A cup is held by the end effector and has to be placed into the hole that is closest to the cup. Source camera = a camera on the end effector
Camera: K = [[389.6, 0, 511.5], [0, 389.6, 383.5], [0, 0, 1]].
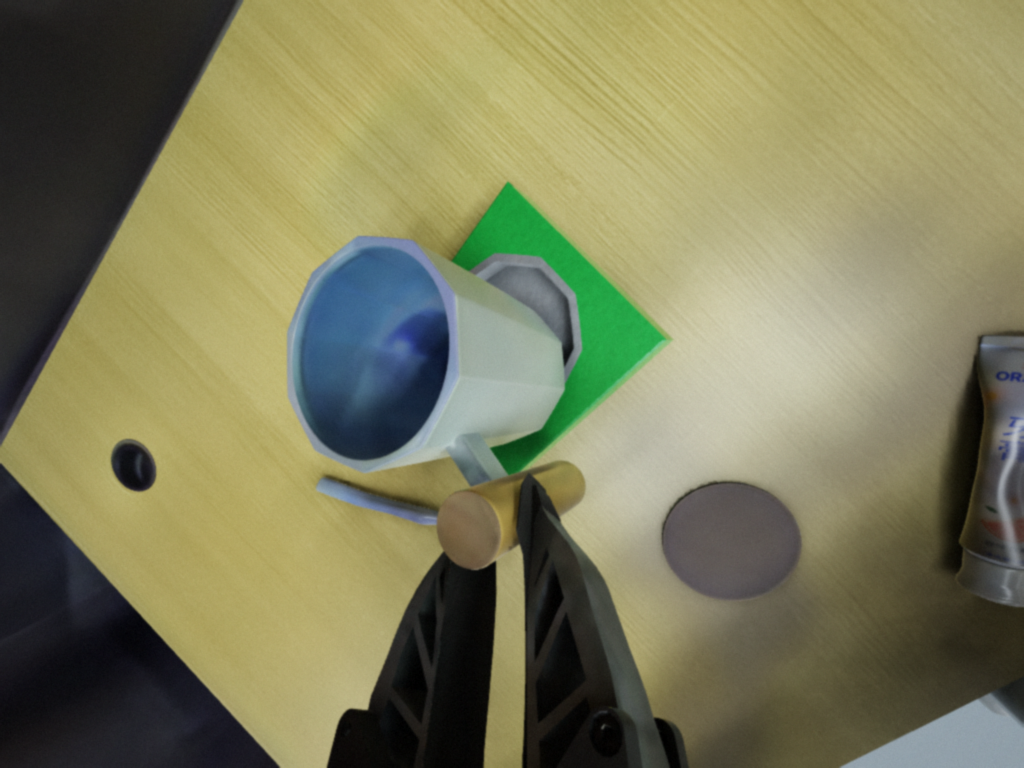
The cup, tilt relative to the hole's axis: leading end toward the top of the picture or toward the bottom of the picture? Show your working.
Leading end at (500, 373)
50 mm back along its center line: (450, 365)
If it were straight, that would be at (447, 381)
The difference has a component of 15.9 px toward the top of the picture
At about 2.12 px/mm, that's 15.9 / 2.12 = 7.5 mm
Its rear end leans asin(7.5 / 50) = 9° that way, so its leading end points toward the bottom of the picture
So: down
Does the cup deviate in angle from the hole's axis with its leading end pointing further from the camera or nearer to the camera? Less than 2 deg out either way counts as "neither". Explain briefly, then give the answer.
If it were straight, the cup would be seen about 31° from end-on
It's seen about 28° from end-on
Its rear end leans 31 - 28 = 3° nearer to the camera, so its leading end points further from the camera
So: further
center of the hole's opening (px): (505, 335)
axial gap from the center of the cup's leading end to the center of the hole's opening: 8.7 mm
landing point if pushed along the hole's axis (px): (507, 372)
